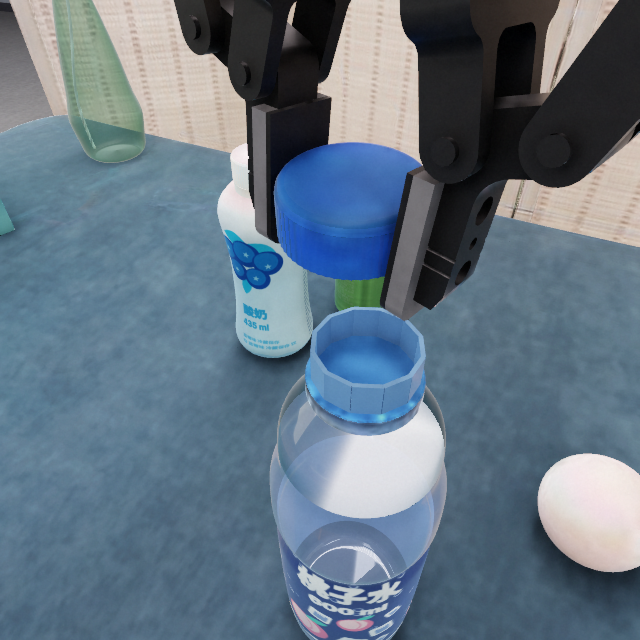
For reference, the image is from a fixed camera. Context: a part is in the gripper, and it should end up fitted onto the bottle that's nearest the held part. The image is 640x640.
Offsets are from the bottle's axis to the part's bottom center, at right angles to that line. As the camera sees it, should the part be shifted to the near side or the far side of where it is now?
the near side

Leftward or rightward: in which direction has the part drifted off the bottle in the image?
Leftward

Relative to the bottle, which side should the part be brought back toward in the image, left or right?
Right

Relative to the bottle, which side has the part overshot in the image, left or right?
Left

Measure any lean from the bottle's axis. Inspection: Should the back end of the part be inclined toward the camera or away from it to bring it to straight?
The back end should be inclined 5.9° away from the camera.

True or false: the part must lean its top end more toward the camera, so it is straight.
False

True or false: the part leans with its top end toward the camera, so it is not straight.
True
